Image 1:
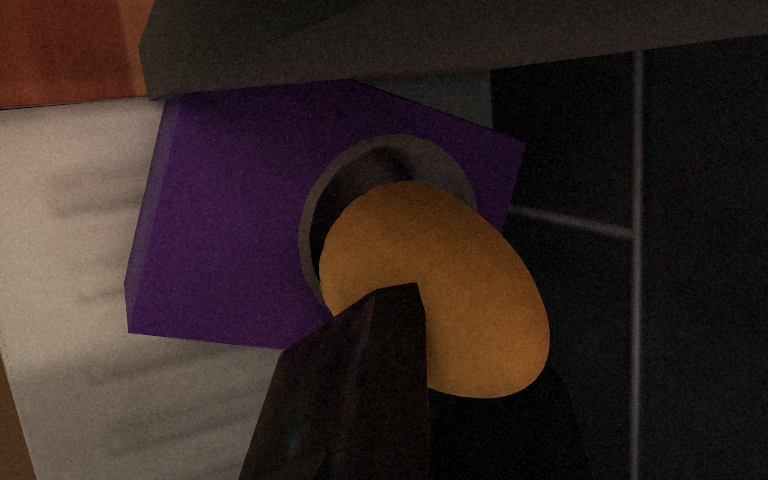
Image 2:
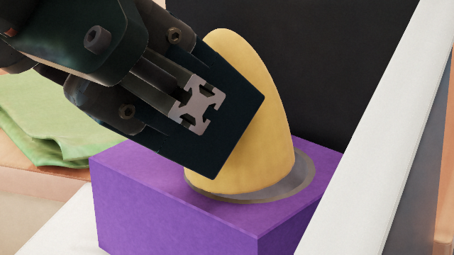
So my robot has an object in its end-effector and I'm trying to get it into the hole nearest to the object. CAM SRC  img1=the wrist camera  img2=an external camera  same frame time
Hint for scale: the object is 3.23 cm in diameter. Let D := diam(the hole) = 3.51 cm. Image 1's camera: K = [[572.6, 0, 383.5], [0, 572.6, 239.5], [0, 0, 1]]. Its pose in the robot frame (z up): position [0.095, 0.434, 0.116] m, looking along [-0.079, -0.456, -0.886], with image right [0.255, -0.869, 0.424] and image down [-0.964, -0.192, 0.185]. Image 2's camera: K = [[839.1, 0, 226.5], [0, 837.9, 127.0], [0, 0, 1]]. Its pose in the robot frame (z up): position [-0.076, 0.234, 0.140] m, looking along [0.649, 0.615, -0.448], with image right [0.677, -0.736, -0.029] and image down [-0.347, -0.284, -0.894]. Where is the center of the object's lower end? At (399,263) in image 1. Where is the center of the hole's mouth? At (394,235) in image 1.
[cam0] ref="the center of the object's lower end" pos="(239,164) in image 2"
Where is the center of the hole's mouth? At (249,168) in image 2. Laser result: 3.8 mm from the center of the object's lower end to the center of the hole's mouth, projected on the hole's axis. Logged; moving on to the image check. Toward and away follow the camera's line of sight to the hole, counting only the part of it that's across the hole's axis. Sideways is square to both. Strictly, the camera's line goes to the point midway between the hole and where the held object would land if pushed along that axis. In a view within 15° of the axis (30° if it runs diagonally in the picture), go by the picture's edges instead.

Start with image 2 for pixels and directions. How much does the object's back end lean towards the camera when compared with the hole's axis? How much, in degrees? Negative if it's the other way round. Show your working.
If it were straight, the object would be seen about 61° from end-on
It's seen about 58° from end-on
Its back end leans 61 - 58 = 3° towards the camera, so its leading end points away from the camera
Answer: +3
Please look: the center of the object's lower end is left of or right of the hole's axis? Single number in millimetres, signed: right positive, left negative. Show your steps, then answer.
Leading end at (239,164), hole at (249,168)
Gap along the axis ≈ 3.8 mm
Pushed straight in, it lands at (240,175)
Its miss has a component of 9.3 px left
Scale that way ≈ 3.36 px/mm
Offset = 9.3 / 3.36 = 2.8 mm
Answer: -2.8
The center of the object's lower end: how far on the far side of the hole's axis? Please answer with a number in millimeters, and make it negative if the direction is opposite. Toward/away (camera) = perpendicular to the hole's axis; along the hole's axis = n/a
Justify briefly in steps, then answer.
Image 2: leading end at (239,164), hole at (249,168)
Image 1: leading end at (399,263), hole at (394,235)
Let g be the gap along the axis, d the offset away from image 2's camera, and s the offset to the right in image 2
s ≈ -2.8 mm
In image 2 it looks 1.4 mm out along the axis: 0.87 g + 0.49 d = 1.4
In image 1 it looks 2.9 mm out along the axis: 0.48 g - 0.68 d + 0.56 s = 2.9
Solving: g = 3.8 mm, d = -3.9 mm
Answer: -3.9
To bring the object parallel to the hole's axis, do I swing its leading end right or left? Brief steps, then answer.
Leading end at (239,164)
30 mm back along its center line: (227,72)
If it were straight, that would be at (237,70)
The difference has a component of 10.4 px left
At about 3.61 px/mm, that's 10.4 / 3.61 = 2.9 mm
Its back end leans asin(2.9 / 30) = 6° that way, so its leading end points right
Answer: left
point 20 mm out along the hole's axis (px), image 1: (447,256)
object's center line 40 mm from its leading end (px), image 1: (517,357)
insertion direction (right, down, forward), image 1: [-0.42, -0.19, 0.89]
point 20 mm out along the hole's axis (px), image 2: (248,108)
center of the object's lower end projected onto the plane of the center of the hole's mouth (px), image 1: (391,258)
